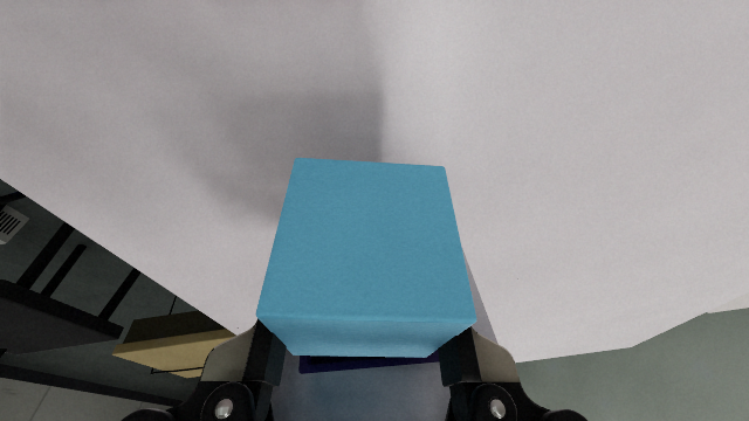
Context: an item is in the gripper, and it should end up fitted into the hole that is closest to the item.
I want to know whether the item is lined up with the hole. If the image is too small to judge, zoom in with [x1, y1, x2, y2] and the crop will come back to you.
[190, 101, 510, 421]
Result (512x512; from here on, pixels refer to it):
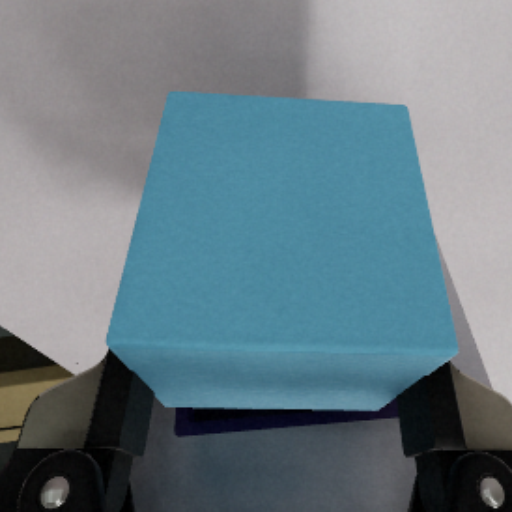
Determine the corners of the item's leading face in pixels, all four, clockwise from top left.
x=193, y=215, x=361, y=222, x=380, y=411, x=162, y=408
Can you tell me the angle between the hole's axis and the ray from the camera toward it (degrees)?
25.0 degrees
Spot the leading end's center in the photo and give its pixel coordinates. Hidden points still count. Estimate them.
x=276, y=302
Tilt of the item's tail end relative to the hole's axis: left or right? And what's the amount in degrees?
Left, 0.7 degrees
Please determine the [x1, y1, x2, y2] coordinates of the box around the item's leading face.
[162, 215, 380, 411]
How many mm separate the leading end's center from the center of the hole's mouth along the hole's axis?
14.1 mm
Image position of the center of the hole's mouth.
x=283, y=314
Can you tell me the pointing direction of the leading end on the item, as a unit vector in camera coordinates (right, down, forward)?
[-0.08, 0.59, 0.80]
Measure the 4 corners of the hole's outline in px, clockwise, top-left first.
x=197, y=240, x=353, y=237, x=391, y=405, x=186, y=422
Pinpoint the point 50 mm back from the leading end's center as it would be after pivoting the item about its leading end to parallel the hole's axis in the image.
x=292, y=204
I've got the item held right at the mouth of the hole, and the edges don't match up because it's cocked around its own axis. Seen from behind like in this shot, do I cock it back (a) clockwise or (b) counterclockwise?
b
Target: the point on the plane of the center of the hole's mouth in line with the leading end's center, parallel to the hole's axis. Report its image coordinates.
x=273, y=321
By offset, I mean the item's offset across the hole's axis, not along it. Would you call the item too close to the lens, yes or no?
Yes
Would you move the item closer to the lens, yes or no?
No
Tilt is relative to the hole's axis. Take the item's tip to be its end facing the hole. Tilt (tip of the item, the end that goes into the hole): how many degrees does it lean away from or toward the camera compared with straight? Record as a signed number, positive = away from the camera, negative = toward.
5.9°
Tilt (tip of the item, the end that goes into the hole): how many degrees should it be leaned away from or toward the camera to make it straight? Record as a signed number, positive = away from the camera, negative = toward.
-5.9°
